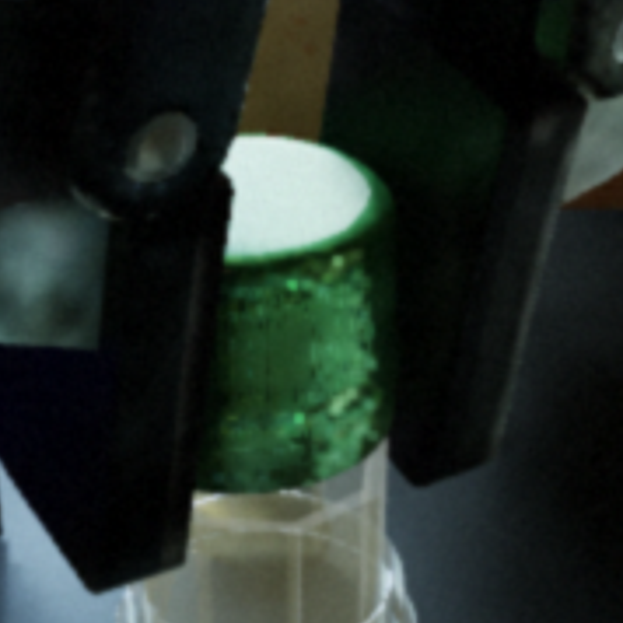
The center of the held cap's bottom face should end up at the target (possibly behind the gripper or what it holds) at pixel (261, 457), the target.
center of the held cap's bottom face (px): (240, 409)

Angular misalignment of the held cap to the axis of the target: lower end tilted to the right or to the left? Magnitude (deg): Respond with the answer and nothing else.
0°
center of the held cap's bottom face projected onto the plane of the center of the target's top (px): (241, 430)

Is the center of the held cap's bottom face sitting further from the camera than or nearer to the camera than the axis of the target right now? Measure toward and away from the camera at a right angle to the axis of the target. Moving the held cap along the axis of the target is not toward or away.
further

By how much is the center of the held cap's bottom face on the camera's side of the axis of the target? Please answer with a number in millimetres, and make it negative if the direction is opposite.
-3.8

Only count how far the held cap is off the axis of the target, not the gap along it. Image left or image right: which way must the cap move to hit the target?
Image right

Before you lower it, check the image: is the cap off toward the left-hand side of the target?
Yes
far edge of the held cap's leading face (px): (240, 331)

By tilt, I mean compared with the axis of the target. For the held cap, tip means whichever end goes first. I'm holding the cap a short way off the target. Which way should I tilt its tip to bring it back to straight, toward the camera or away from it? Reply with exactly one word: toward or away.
away
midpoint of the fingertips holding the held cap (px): (239, 457)
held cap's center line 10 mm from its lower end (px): (238, 303)
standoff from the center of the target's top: 2.1 mm
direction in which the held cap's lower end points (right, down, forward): [0.05, 0.89, 0.46]
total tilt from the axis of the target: 2°
